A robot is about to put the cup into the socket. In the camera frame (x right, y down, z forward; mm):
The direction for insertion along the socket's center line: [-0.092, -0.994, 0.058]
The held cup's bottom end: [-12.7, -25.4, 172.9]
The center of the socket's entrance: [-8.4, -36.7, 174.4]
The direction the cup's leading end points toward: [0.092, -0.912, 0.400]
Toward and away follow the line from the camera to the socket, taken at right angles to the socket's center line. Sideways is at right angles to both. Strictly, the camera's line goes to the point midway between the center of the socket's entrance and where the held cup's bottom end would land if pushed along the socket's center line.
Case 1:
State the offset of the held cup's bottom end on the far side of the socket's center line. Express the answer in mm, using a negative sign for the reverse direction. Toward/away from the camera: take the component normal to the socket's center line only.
-0.6
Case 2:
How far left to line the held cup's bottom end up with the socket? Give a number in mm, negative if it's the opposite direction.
-5.4
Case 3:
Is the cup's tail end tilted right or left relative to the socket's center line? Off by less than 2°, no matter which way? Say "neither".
left
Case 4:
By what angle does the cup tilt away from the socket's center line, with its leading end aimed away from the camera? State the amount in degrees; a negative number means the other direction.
20
